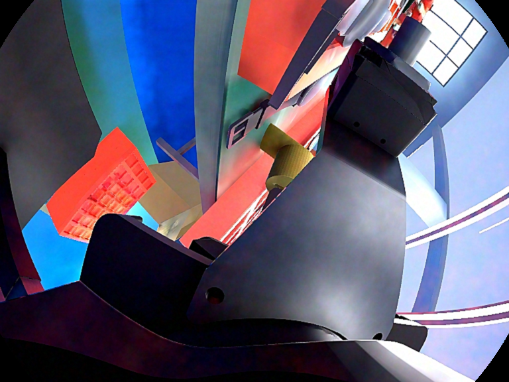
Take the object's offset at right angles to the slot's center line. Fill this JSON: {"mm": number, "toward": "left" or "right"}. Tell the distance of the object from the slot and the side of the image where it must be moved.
{"mm": 2.2, "toward": "right"}
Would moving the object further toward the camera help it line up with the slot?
No
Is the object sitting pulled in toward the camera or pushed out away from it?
Pulled in toward the camera, 2.4 mm.
